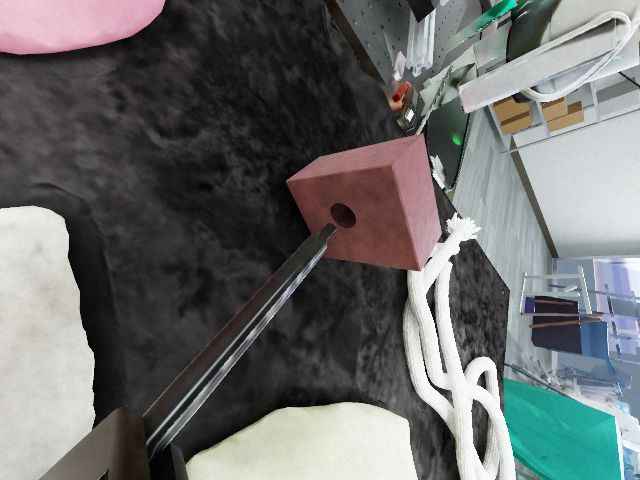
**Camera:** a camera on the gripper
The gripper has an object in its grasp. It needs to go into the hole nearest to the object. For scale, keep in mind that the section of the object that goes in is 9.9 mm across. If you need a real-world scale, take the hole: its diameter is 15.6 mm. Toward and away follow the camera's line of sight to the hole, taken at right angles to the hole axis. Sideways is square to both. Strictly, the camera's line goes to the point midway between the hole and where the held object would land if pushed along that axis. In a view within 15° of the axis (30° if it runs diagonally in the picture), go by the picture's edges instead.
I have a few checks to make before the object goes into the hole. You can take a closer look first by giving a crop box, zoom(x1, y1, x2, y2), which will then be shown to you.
zoom(280, 170, 380, 270)
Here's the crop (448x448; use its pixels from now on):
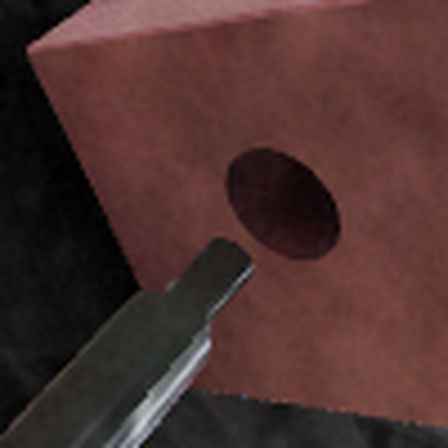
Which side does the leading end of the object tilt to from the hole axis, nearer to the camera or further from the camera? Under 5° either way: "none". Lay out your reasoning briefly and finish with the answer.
If it were straight, the object would be seen about 53° from end-on
It's seen about 46° from end-on
Its tail end leans 53 - 46 = 7° nearer to the camera, so its leading end points further from the camera
Answer: further
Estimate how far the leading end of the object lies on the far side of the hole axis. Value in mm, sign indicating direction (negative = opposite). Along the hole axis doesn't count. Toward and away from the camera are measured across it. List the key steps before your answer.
Leading end at [228, 261], hole at [281, 206]
Gap along the axis ≈ 13.1 mm
Pushed straight in, it lands at [292, 195]
Its miss has a component of 15.0 px nearer to the camera
Scale that way ≈ 5.75 px/mm
Offset = 15.0 / 5.75 = 2.6 mm
Answer: -2.6
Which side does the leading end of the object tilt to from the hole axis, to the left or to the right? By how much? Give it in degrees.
2° left
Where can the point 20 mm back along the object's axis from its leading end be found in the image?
[130, 373]
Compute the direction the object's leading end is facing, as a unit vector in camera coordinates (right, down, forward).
[0.50, -0.57, 0.65]
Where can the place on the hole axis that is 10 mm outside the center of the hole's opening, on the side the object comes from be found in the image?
[233, 255]
